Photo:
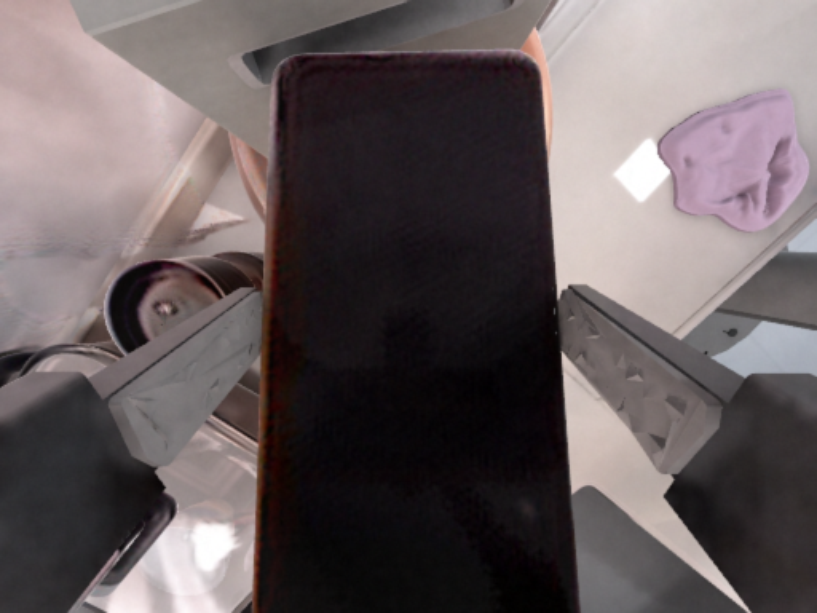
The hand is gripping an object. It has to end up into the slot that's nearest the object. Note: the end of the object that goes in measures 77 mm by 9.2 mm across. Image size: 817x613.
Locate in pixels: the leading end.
[404, 62]

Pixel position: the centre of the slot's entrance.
[384, 30]

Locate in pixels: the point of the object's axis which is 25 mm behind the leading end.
[405, 140]

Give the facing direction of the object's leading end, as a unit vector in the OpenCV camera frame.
[-0.02, -0.99, 0.10]

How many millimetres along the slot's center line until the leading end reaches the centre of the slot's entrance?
9.1 mm

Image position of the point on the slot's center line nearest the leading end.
[393, 65]

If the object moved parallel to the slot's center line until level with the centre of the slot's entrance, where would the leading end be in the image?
[395, 27]

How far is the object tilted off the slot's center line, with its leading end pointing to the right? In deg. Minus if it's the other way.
12

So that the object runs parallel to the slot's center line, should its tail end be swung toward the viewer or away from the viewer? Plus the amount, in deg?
Away, 21°

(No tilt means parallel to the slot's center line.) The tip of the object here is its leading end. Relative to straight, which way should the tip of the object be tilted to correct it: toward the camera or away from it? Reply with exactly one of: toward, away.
toward

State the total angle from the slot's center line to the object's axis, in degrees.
24°
